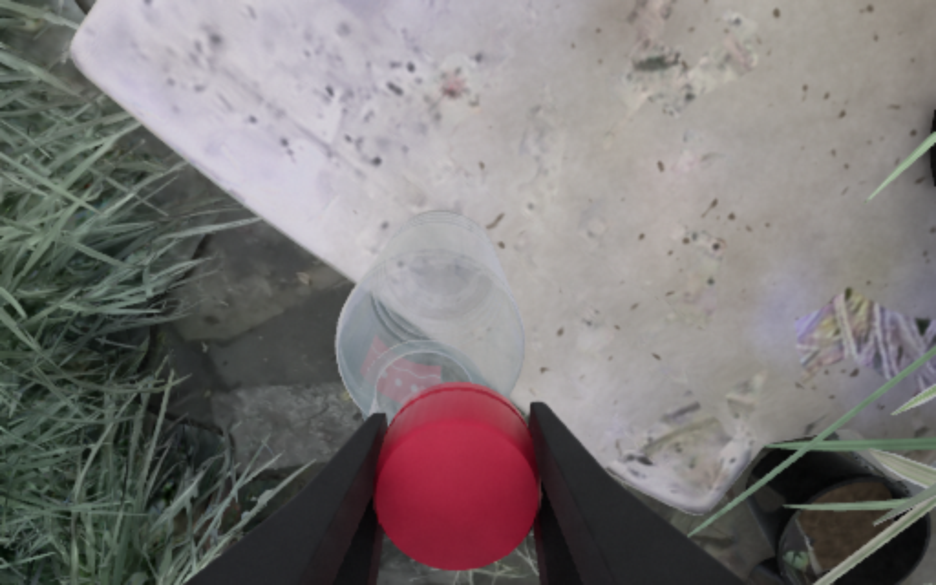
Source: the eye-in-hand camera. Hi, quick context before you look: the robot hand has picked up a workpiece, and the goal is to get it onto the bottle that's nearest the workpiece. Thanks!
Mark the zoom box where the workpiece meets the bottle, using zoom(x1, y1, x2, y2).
zoom(300, 285, 600, 585)
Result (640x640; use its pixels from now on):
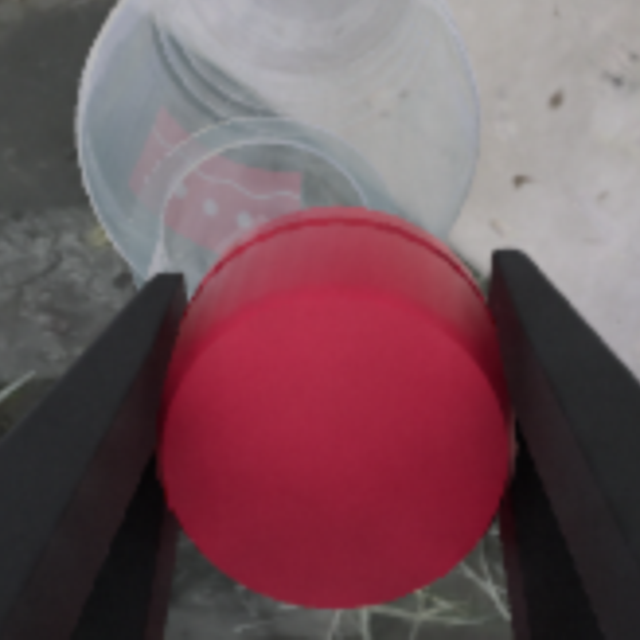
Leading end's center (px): (338, 354)
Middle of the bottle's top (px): (257, 317)
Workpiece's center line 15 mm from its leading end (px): (335, 440)
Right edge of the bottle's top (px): (375, 322)
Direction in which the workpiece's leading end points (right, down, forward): [0.00, -0.20, 0.98]
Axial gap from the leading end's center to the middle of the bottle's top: 7.0 mm
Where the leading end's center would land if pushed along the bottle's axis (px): (338, 318)
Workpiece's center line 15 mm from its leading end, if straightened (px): (339, 449)
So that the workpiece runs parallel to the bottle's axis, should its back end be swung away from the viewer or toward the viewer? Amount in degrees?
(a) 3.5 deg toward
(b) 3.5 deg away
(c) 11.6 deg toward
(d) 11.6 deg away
b
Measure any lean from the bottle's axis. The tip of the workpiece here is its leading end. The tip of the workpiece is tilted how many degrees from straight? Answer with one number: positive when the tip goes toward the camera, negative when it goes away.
-3.5°
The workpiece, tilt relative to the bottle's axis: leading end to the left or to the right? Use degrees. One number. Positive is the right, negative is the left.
1.5
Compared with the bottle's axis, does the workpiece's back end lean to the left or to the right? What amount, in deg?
Left, 1.5 deg
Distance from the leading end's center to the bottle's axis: 8.6 mm
